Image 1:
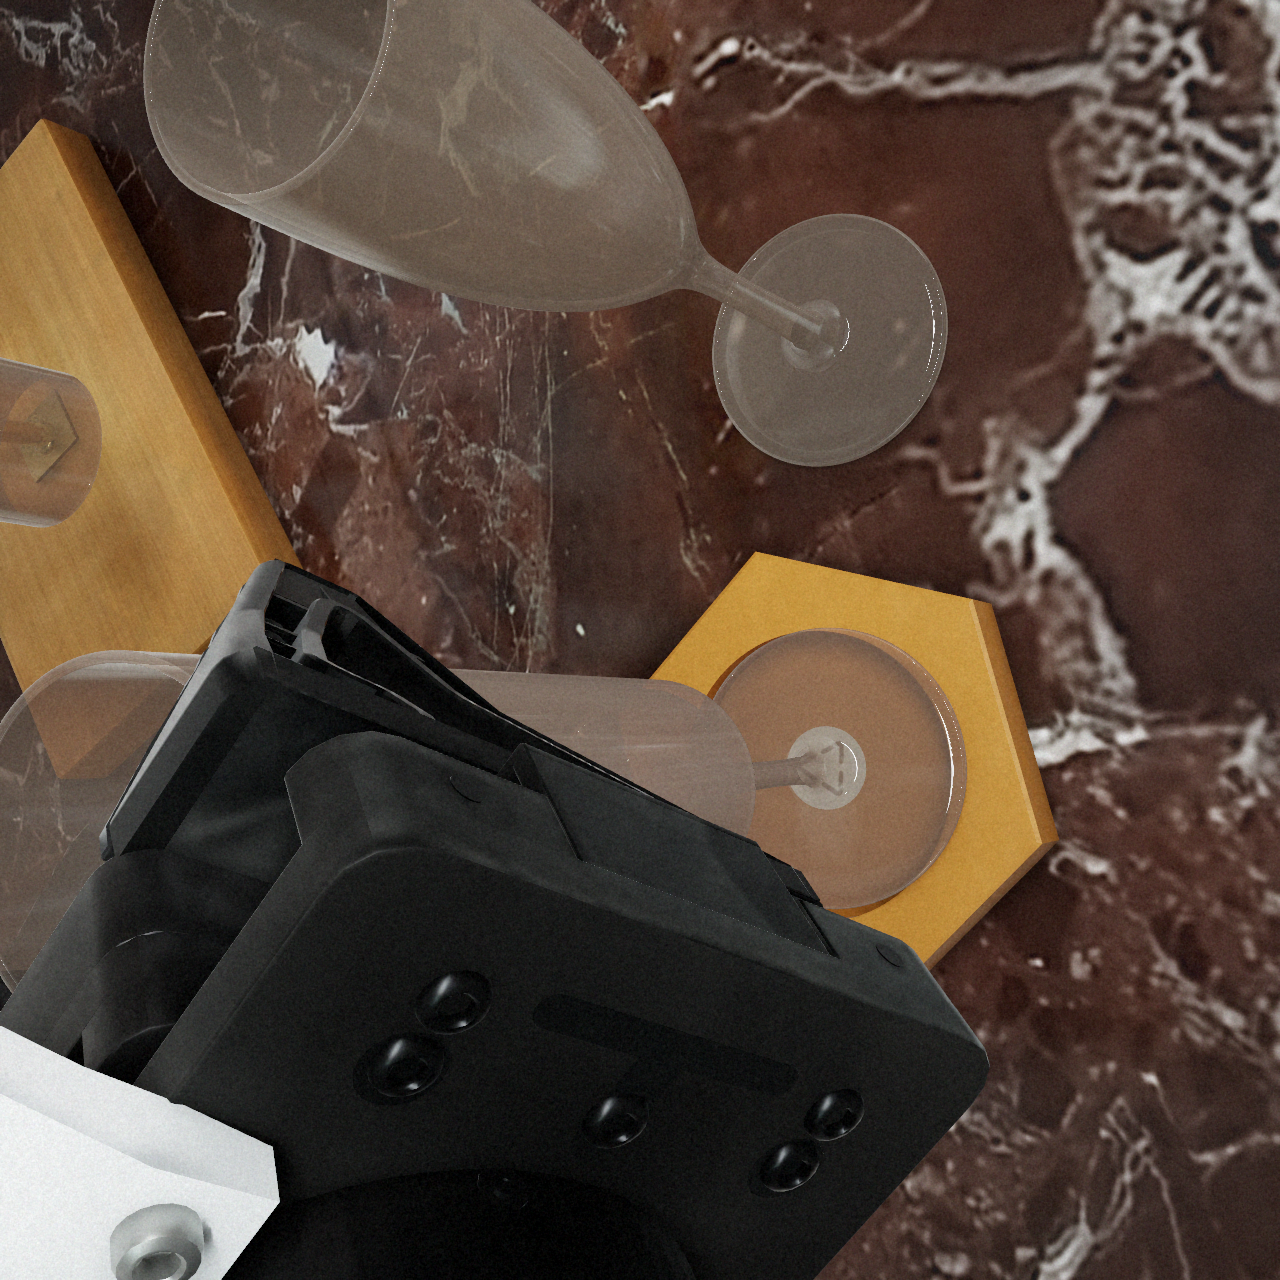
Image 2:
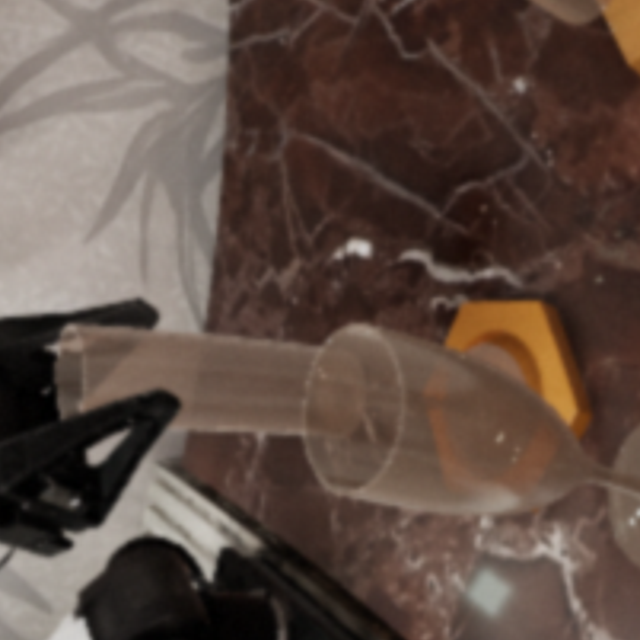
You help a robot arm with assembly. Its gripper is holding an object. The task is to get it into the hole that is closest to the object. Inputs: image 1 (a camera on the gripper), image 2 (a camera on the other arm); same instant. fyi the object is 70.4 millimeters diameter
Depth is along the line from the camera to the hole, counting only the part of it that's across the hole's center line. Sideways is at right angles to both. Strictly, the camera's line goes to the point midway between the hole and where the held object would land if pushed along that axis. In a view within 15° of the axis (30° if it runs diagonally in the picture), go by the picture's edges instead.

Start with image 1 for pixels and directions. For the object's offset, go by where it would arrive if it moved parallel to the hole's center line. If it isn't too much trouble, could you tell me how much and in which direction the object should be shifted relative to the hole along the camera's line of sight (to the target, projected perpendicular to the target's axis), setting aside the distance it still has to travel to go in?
7.1 mm away from the camera

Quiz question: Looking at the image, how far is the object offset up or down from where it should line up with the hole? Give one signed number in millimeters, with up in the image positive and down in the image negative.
+1.8 mm

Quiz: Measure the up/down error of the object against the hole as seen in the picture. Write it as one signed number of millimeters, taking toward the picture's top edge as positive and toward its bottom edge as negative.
+1.8 mm

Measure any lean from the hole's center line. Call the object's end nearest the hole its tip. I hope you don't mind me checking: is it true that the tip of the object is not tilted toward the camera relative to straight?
Yes
